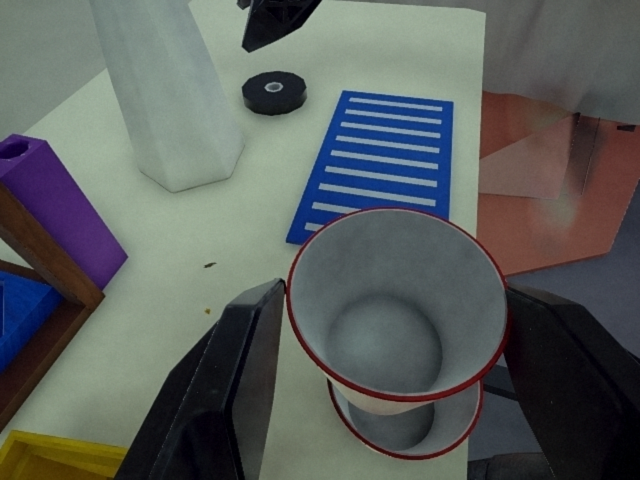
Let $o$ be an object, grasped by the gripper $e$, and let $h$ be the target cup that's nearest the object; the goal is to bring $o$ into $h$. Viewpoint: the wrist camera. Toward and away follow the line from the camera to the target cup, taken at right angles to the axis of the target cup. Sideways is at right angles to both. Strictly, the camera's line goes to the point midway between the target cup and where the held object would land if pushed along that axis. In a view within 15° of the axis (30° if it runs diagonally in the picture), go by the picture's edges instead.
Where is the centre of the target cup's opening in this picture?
[403, 372]
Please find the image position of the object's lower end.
[380, 361]
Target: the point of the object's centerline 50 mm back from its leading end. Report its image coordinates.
[395, 286]
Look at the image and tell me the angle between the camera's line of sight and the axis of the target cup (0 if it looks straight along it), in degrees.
22°
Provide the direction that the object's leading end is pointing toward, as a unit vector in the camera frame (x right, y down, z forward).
[0.06, 0.62, 0.78]
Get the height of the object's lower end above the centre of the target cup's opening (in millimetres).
3 mm
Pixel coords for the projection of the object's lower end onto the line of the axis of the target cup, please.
[404, 368]
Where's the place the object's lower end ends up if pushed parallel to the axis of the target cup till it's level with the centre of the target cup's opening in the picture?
[379, 365]
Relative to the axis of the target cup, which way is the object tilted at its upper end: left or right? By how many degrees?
left, 1°
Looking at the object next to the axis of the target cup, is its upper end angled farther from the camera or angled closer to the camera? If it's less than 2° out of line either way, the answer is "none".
none
